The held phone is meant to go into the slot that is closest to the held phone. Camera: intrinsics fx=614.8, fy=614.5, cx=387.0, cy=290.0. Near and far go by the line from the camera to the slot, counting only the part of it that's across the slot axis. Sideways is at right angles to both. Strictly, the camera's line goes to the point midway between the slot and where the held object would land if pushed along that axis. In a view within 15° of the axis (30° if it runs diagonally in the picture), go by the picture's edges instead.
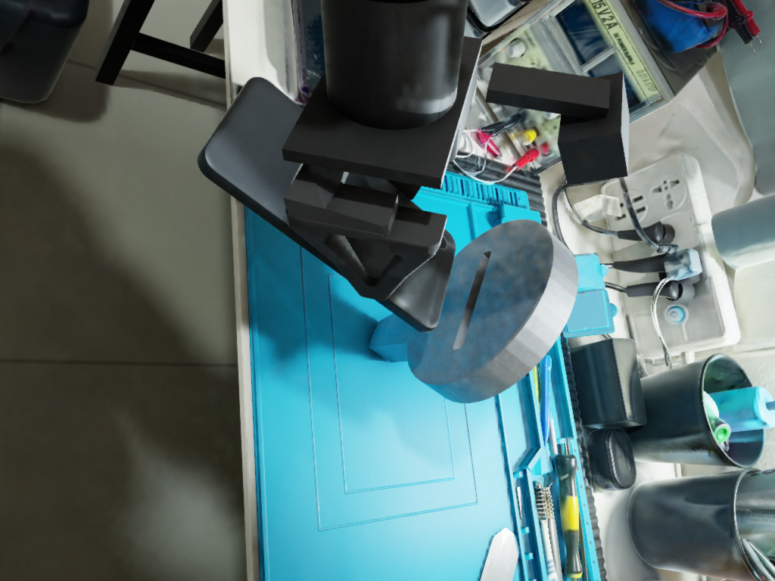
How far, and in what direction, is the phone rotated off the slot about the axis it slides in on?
6.9 degrees counterclockwise

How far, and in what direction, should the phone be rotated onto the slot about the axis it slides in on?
6.9 degrees clockwise

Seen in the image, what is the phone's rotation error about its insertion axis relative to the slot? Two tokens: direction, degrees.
anticlockwise 6.9

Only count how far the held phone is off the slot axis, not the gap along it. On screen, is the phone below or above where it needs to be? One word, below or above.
below

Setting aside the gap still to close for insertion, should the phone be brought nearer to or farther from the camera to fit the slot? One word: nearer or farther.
farther

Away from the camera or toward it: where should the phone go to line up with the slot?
Away from it

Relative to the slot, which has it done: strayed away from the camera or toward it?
toward
